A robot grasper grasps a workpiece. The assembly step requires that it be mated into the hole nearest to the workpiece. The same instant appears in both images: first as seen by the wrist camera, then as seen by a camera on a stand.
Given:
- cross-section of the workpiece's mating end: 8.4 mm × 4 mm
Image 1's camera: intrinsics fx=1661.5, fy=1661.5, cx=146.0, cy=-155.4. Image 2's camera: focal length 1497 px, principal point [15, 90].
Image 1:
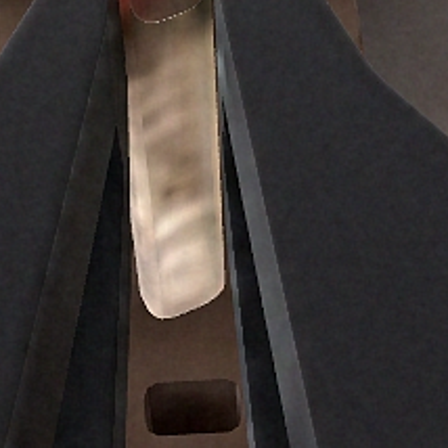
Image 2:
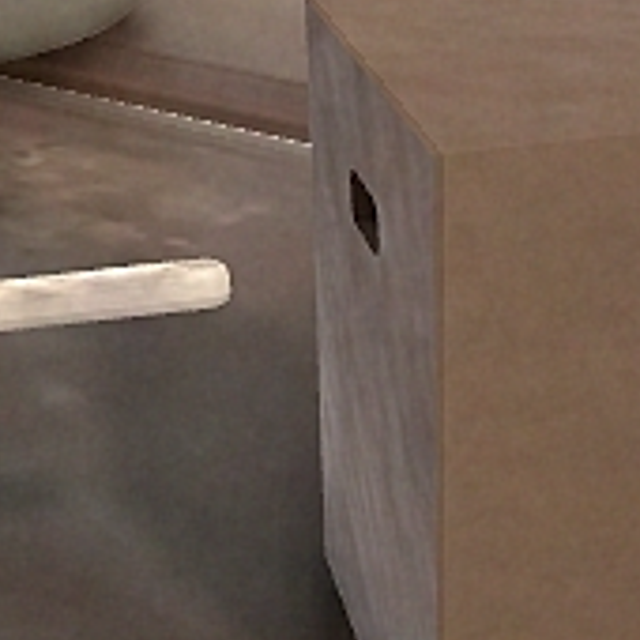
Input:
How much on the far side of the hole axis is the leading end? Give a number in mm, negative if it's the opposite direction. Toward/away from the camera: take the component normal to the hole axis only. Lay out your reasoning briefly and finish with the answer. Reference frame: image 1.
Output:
Image 1: leading end at [183, 298], hole at [192, 407]
Image 2: leading end at [228, 280], hole at [364, 212]
Let g be the gap along the axis, d the offset away from image 1's camera, and s the offset to the right in image 1
s ≈ 0.1 mm
In image 1 it looks 10.3 mm out along the axis: 0.4 g + 0.91 d = 10.3
In image 2 it looks 13.2 mm out along the axis: 0.98 g + 0.09 d + 0.2 s = 13.2
Solving: g = 12.9 mm, d = 5.6 mm
Answer: 5.6
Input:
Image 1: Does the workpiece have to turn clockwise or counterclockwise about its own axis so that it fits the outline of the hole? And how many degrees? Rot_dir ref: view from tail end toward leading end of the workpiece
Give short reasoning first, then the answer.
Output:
Across its leading end, its midline runs from [149, 312] to [217, 284]
Matched to the hole, that would run from [146, 300] to [220, 296]
So it's rolled about 21° counterclockwise
Answer: clockwise, 21 deg
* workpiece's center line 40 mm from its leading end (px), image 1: [163, 66]
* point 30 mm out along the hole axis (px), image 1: [180, 265]
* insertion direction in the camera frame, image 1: [0.06, 0.67, 0.74]
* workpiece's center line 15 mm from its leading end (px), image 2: [69, 297]
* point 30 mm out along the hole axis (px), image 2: [43, 246]
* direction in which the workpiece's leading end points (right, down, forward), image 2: [0.99, -0.11, 0.00]
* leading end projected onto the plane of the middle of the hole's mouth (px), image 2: [365, 265]
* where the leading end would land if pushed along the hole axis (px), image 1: [188, 356]
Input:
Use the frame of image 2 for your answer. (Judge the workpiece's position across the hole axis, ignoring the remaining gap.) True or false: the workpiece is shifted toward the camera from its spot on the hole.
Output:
False
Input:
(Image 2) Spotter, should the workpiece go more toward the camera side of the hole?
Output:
Yes
